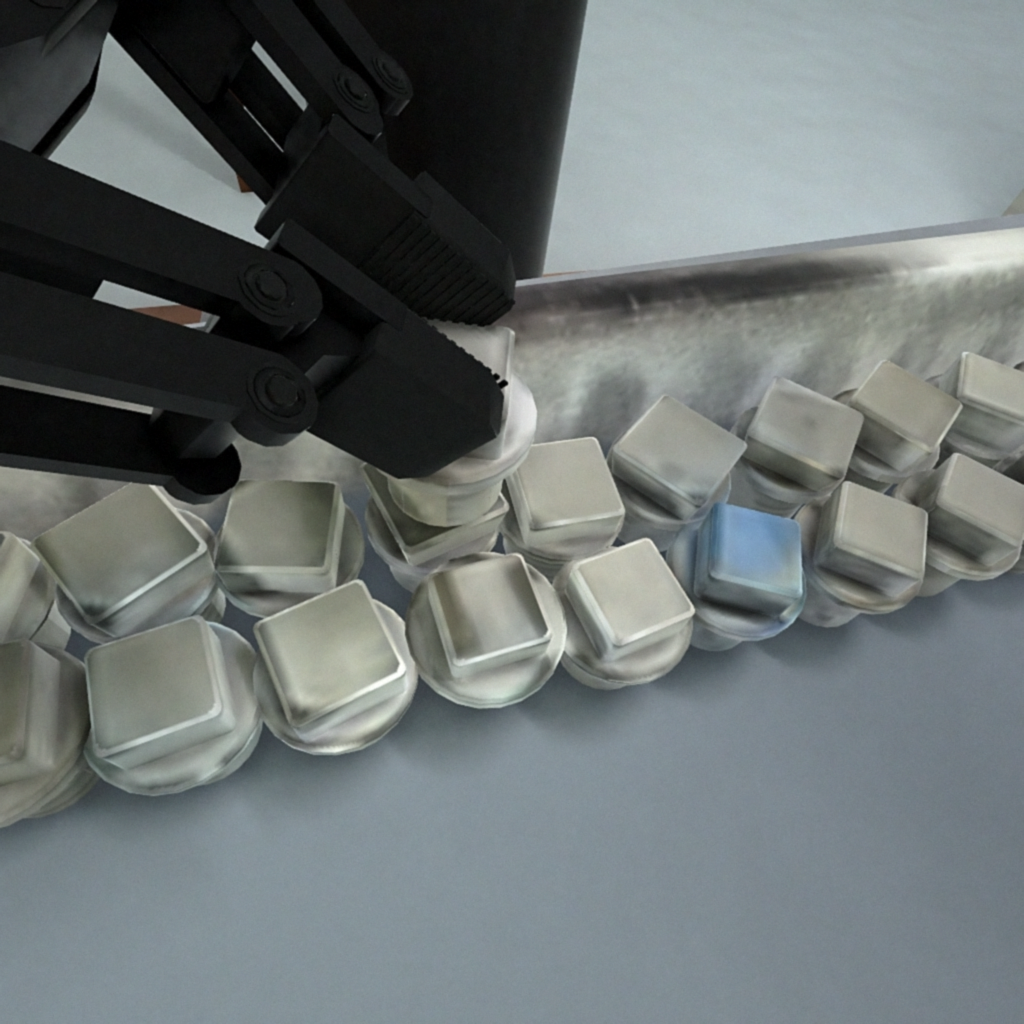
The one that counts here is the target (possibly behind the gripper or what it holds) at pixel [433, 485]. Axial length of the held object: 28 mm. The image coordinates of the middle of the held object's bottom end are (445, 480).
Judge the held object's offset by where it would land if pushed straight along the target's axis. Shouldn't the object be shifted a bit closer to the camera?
No

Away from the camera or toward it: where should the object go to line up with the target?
Away from it

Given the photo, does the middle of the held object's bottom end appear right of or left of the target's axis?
right

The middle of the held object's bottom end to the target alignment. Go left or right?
left
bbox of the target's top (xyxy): [355, 424, 513, 554]
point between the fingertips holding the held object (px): (487, 381)
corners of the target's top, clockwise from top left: (355, 463), (458, 424), (513, 507), (405, 554)
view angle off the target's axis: 34.4°
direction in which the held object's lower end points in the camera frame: [-0.10, 0.53, 0.84]
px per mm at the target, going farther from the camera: 4.6
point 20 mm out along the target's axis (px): (433, 411)
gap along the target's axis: 5.0 mm
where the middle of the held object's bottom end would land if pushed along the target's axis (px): (444, 496)
